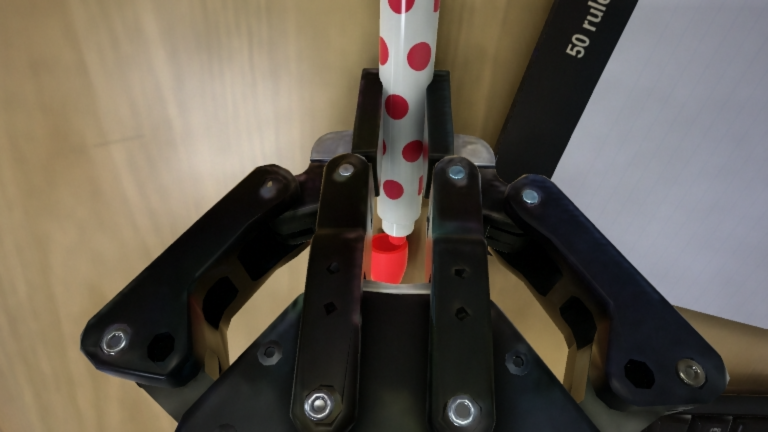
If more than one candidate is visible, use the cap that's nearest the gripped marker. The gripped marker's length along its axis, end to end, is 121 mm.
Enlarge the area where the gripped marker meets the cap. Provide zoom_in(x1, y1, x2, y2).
zoom_in(350, 140, 500, 290)
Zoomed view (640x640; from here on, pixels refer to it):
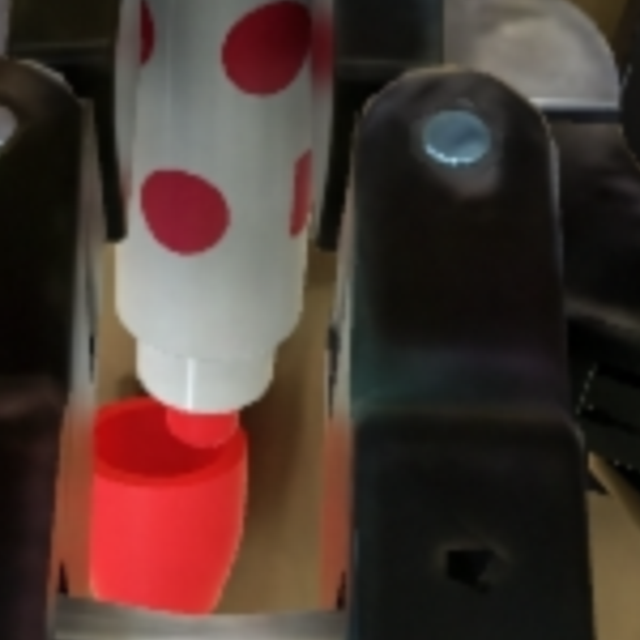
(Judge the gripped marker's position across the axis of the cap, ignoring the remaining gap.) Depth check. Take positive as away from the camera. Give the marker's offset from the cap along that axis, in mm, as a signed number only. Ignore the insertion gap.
-2.5
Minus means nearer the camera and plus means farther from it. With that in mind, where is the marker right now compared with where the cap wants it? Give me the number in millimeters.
-2.5 mm
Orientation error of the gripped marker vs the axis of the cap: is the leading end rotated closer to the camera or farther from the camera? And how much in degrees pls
Farther, 10°
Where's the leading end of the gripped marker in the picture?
(201, 431)
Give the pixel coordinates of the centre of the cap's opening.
(158, 440)
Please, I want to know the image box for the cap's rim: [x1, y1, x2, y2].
[91, 406, 225, 476]
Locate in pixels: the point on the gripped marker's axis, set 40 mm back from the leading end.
(220, 64)
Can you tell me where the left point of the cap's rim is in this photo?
(89, 439)
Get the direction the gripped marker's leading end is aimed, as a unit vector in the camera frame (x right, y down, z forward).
[-0.02, 0.80, 0.61]
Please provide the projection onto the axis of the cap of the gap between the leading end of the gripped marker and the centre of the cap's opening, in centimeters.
0.26 cm
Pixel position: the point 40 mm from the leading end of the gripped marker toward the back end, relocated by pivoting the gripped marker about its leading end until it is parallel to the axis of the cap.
(211, 31)
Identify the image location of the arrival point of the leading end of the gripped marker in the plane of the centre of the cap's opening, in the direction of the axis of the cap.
(201, 454)
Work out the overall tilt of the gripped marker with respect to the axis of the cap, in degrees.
10°
